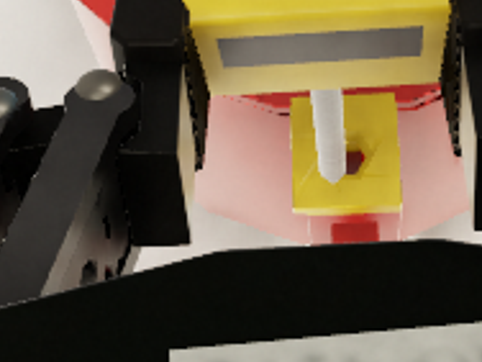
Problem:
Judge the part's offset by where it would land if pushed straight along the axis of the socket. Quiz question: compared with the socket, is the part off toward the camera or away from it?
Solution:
Toward it

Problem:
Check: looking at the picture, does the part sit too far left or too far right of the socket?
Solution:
Too far left

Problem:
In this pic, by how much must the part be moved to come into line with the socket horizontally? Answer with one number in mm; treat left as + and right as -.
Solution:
-2.0 mm

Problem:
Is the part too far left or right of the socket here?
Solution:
left
